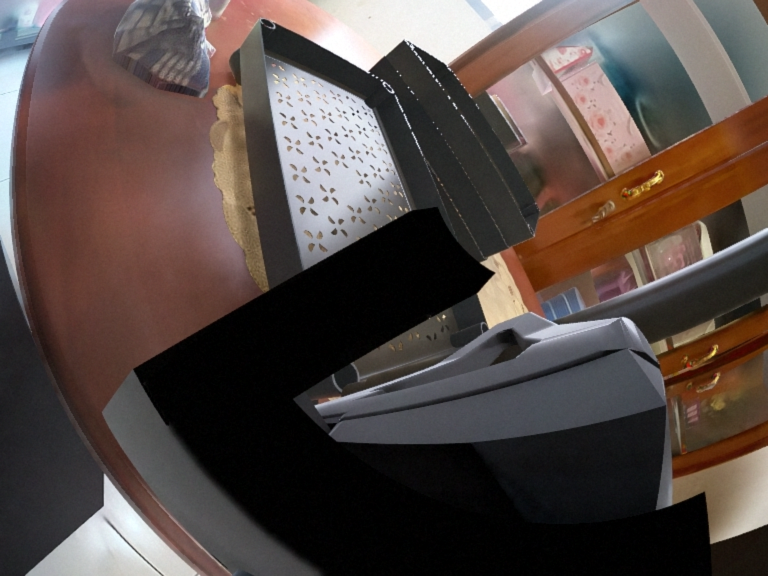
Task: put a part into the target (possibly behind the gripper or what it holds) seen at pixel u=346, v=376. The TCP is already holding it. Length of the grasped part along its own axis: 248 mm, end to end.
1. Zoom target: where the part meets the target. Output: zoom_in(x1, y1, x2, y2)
zoom_in(280, 320, 410, 450)
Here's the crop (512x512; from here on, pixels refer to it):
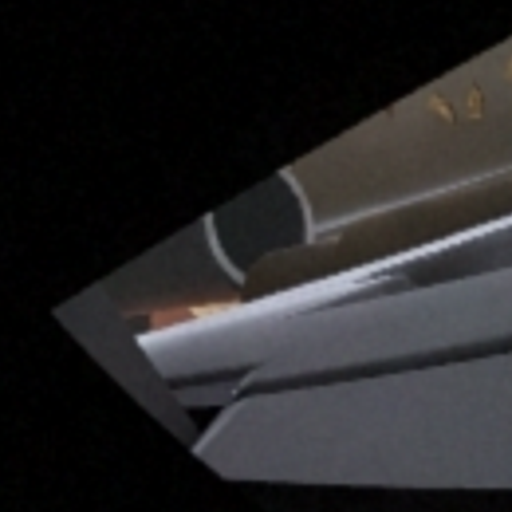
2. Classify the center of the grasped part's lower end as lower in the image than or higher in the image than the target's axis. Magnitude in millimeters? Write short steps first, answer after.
Leading end at (282, 306), target at (260, 222)
Gap along the axis ≈ 1.3 mm
Pushed straight in, it lands at (275, 308)
Its miss has a component of 87.0 px toward the bottom of the picture
Scale that way ≈ 8.23 px/mm
Offset = 87.0 / 8.23 = 10.6 mm
=> Lower, 10.6 mm
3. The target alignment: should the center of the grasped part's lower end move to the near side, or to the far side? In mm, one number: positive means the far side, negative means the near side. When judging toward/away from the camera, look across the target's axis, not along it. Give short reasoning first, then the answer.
Leading end at (282, 306), target at (260, 222)
Gap along the axis ≈ 1.3 mm
Pushed straight in, it lands at (275, 308)
Its miss has a component of 6.3 px to the near side
Scale that way ≈ 6.25 px/mm
Offset = 6.3 / 6.25 = 1.0 mm
=> 1.0
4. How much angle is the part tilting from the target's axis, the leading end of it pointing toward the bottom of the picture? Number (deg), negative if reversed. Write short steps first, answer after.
Leading end at (282, 306)
10 mm back along its center line: (340, 296)
If it were straight, that would be at (339, 295)
The difference has a component of 0.8 px toward the bottom of the picture
At about 8.67 px/mm, that's 0.8 / 8.67 = 0.1 mm
Its tail end leans asin(0.1 / 10) = 1° that way, so its leading end points toward the top of the picture
=> -1
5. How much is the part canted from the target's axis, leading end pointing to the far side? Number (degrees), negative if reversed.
0
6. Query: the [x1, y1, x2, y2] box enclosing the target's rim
[214, 166, 303, 278]
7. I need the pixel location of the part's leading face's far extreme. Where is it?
(322, 296)
